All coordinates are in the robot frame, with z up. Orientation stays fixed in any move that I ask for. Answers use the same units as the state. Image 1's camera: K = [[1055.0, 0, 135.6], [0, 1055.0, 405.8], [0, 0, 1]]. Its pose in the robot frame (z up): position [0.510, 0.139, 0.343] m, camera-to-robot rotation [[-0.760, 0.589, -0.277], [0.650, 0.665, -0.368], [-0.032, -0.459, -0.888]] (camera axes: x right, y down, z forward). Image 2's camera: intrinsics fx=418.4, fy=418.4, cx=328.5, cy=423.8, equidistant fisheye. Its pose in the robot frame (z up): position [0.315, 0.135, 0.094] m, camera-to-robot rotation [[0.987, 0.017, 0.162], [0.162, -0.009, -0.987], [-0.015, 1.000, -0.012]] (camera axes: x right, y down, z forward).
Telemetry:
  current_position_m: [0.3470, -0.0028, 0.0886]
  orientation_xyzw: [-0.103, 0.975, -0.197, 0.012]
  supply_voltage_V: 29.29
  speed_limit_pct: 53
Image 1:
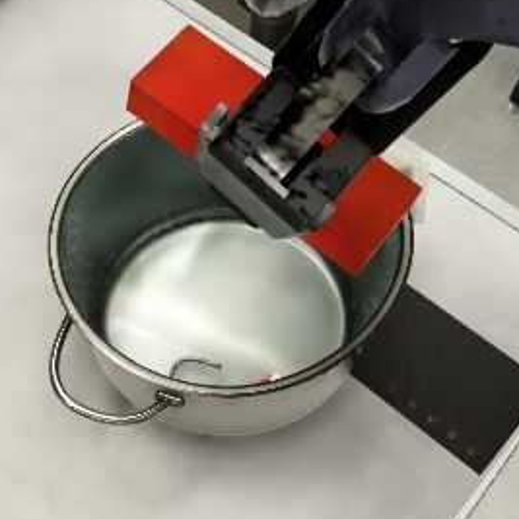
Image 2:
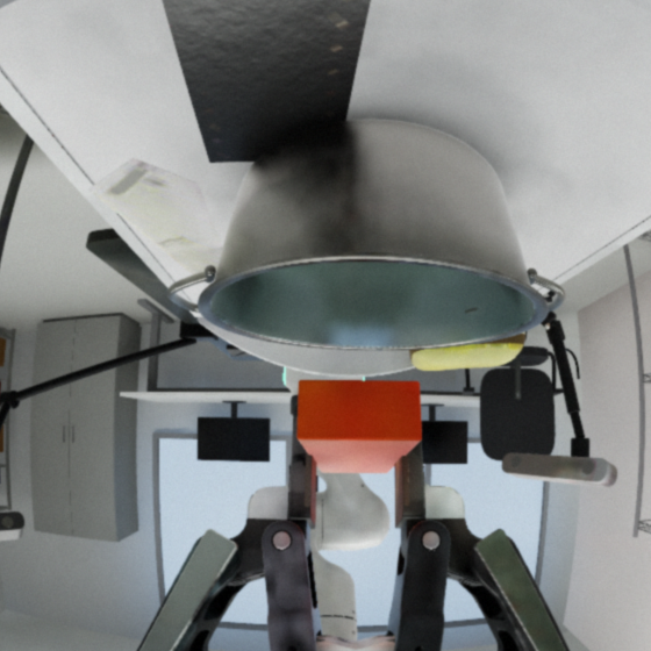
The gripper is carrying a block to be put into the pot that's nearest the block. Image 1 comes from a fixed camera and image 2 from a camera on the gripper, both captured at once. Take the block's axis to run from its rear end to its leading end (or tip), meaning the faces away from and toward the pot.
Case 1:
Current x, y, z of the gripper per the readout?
[0.3470, -0.0028, 0.0886]
